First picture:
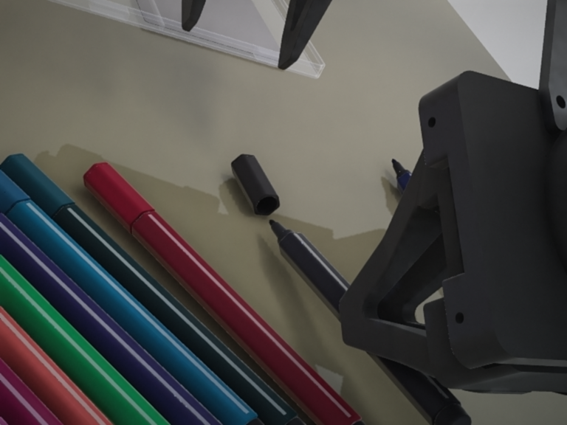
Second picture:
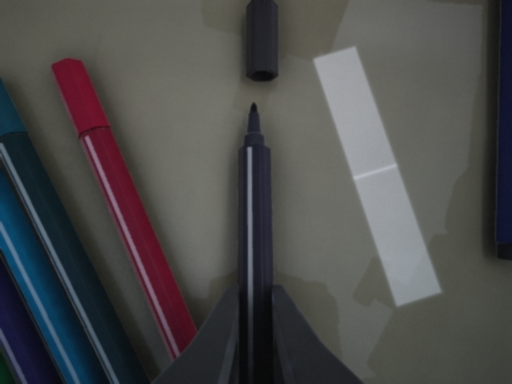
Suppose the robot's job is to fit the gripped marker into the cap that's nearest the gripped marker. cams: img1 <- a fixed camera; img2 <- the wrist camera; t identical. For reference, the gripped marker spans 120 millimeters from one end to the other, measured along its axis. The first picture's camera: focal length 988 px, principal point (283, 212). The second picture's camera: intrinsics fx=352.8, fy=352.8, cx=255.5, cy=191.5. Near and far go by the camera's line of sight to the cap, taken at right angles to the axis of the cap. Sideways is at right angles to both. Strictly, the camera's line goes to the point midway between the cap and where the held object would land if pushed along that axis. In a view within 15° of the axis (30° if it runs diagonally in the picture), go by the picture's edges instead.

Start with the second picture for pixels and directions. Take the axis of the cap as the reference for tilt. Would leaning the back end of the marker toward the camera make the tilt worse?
Yes
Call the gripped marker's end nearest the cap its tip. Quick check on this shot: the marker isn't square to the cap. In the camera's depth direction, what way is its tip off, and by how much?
Away from the camera, 10°
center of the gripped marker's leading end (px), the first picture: (269, 220)
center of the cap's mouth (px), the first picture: (266, 205)
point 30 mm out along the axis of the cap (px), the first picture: (296, 257)
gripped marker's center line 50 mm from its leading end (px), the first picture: (336, 293)
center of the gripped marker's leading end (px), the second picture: (253, 102)
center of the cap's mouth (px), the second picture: (262, 76)
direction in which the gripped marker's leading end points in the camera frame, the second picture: [-0.01, -0.96, 0.28]
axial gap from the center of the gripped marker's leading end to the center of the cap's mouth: 9.6 mm
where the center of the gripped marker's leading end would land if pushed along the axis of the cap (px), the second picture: (253, 75)
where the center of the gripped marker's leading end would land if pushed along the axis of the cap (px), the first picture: (260, 203)
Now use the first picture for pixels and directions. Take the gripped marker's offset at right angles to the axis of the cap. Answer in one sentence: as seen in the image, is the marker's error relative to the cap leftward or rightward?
Its error is leftward.
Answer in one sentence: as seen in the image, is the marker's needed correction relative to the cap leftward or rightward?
Its needed correction is rightward.
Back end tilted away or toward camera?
toward
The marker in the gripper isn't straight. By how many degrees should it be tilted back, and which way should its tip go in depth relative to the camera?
6°, tip toward the camera
